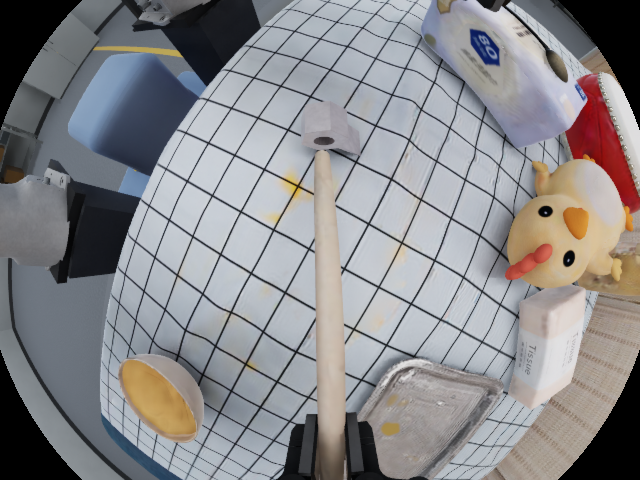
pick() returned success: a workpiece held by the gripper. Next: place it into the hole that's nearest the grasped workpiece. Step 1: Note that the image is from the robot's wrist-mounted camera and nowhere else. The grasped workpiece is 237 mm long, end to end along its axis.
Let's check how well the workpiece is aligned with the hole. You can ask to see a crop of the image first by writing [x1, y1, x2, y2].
[270, 110, 370, 210]
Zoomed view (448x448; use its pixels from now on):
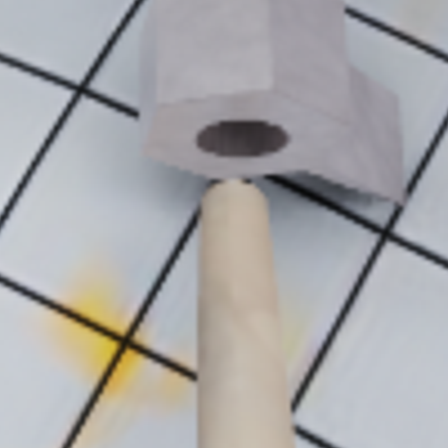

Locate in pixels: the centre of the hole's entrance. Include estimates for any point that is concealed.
[242, 139]

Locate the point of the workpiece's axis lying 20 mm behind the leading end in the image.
[236, 278]

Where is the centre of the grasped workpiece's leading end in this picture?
[233, 202]

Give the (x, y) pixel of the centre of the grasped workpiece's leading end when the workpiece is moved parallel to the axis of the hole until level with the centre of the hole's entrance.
[232, 130]

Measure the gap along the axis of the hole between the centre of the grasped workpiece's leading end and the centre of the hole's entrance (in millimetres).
14.5 mm

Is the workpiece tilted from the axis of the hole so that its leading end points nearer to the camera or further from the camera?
Further

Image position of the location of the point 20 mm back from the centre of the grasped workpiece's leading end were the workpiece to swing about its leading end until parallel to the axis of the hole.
[234, 308]

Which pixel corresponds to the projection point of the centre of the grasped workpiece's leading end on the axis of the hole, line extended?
[243, 210]
